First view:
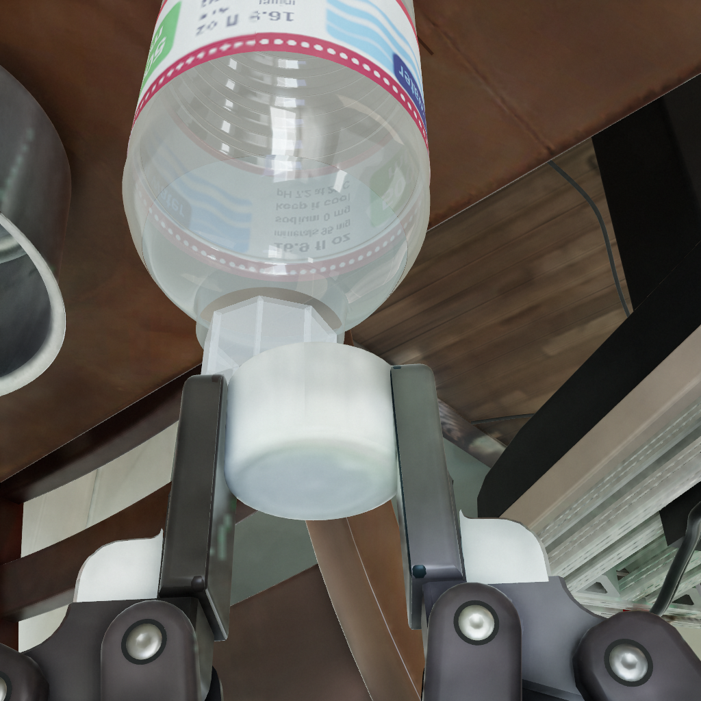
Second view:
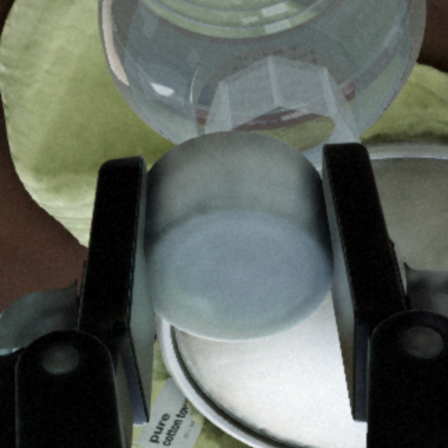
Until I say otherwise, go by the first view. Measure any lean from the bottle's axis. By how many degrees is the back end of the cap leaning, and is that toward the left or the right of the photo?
2°, toward the right.
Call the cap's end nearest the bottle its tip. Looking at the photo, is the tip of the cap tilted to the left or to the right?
To the left.
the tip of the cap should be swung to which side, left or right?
right
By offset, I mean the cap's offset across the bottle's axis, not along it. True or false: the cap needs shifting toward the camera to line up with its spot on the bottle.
False
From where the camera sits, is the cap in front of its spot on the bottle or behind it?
in front
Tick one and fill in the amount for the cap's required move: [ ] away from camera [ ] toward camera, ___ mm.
Away from camera, 6.1 mm
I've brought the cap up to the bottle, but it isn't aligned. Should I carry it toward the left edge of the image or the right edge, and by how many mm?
The left edge, 8.5 mm
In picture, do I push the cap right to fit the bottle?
No
